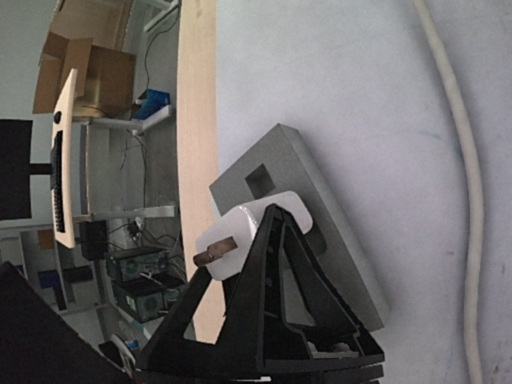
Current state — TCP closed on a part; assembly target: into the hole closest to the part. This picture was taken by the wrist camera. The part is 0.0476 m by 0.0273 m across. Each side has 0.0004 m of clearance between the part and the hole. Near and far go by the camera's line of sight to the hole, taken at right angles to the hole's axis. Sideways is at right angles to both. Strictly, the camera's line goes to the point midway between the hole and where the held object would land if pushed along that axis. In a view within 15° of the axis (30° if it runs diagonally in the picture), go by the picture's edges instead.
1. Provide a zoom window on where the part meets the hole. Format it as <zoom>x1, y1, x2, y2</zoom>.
<zoom>120, 130, 350, 360</zoom>
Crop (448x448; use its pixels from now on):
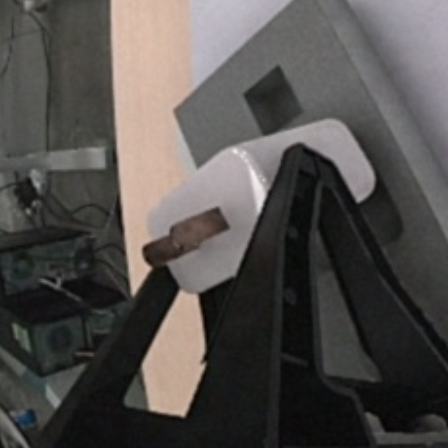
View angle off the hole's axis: 34°
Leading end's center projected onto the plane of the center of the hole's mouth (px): [318, 180]
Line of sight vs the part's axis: 35°
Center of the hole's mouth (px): [332, 226]
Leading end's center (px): [308, 182]

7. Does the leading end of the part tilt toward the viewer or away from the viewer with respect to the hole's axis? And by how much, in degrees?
0°
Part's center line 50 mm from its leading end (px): [204, 229]
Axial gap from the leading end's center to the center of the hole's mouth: 0.6 cm
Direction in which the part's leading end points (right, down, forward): [0.59, -0.14, 0.80]
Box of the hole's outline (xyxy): [266, 155, 410, 287]
